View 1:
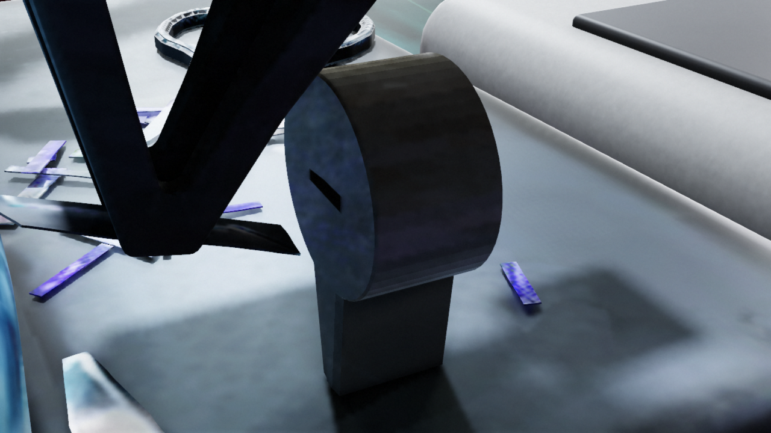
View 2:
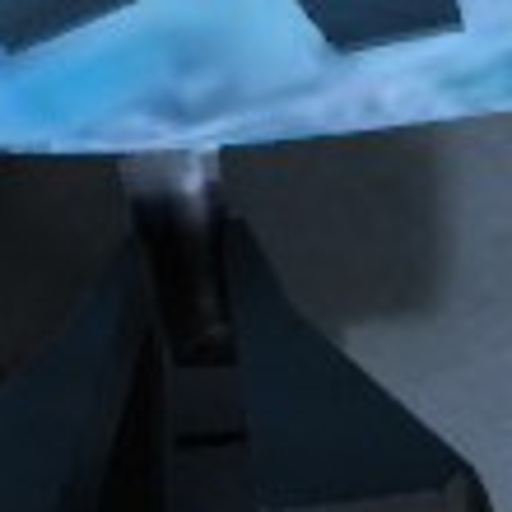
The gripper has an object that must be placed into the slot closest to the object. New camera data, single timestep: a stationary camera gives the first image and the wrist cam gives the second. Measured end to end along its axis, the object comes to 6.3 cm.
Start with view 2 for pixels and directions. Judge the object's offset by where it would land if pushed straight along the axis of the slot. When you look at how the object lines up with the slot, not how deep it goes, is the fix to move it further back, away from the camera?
No

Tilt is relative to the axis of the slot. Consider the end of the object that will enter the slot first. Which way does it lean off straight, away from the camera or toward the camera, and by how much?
Away from the camera, 20°
